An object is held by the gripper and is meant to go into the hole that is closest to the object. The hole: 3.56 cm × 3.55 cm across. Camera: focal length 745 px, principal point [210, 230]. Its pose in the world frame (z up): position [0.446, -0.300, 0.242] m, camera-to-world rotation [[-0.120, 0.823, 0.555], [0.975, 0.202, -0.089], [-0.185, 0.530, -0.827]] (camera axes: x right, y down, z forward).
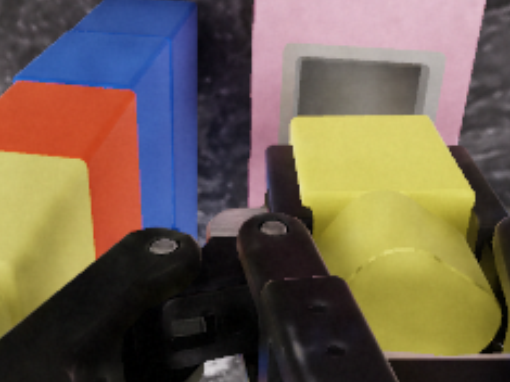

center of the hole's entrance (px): [355, 121]
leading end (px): [355, 178]
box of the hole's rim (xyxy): [288, 55, 431, 182]
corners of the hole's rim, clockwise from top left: [296, 55], [431, 64], [411, 182], [288, 171]
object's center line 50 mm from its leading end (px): [394, 302]
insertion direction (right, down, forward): [0.19, -0.53, 0.83]
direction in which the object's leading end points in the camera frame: [0.03, -0.50, 0.86]
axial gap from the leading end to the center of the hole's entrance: 37.3 mm
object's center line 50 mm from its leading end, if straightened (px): [348, 308]
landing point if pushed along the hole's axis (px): [358, 114]

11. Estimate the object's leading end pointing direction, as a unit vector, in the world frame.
[0.06, -0.15, -0.99]

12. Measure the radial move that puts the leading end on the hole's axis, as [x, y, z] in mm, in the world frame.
[2.1, -0.4, 0.0]

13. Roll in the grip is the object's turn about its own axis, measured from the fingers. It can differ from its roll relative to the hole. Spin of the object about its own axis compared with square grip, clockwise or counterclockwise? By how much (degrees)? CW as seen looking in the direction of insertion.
counterclockwise, 1 degree

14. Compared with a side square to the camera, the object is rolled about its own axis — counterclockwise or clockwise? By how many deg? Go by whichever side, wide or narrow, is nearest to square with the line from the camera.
clockwise, 19 degrees

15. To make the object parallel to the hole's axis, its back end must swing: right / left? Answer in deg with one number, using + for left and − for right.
9

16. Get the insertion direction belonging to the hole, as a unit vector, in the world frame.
[0.00, 0.00, -1.00]

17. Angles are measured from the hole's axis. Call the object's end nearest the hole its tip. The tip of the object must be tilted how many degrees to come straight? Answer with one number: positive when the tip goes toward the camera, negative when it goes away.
+2°

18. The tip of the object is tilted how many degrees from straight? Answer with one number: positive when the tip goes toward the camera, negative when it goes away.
-2°

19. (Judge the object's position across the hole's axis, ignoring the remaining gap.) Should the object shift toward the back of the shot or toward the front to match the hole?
Toward the back

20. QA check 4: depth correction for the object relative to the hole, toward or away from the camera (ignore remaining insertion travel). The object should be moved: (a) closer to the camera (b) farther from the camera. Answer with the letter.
b

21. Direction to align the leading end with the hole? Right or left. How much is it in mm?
left, 0.8 mm

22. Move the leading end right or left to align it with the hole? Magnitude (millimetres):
left, 0.8 mm
